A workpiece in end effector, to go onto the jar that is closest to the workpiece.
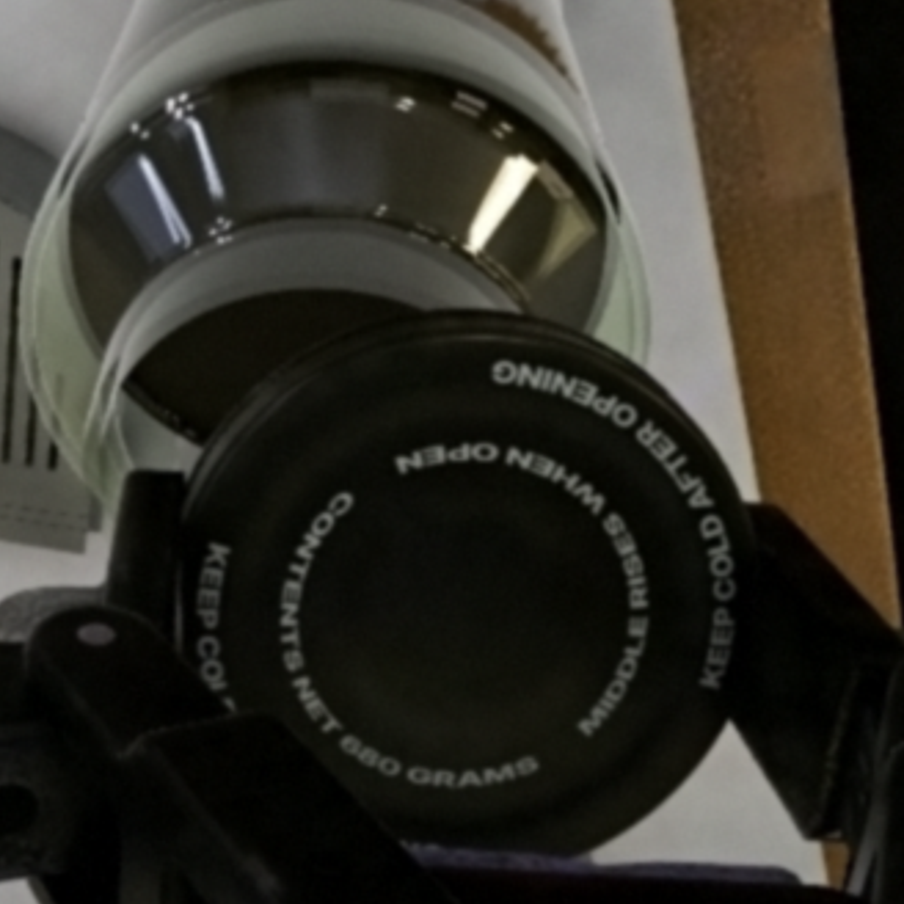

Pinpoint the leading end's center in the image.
(449, 589)
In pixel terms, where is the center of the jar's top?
(319, 482)
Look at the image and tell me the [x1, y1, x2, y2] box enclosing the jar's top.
[82, 274, 564, 654]
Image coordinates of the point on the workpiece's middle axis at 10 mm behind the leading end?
(465, 623)
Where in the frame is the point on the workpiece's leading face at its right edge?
(736, 580)
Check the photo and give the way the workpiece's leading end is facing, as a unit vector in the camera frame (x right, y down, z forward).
[0.00, -0.23, 0.97]
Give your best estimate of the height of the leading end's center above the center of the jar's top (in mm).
13.8 mm
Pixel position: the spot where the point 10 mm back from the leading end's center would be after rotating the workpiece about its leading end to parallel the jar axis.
(452, 650)
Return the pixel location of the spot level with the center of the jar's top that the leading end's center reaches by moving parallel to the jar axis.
(444, 515)
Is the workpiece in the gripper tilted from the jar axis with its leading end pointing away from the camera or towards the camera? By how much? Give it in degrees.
away, 21°
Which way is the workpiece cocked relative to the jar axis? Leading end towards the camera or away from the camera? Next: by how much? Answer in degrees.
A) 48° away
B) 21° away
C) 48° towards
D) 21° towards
B
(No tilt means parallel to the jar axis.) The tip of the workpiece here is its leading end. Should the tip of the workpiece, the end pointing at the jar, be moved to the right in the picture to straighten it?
Yes
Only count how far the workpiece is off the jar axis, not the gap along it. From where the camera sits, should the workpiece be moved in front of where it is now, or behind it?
in front
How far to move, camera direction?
5.2 mm toward the camera.
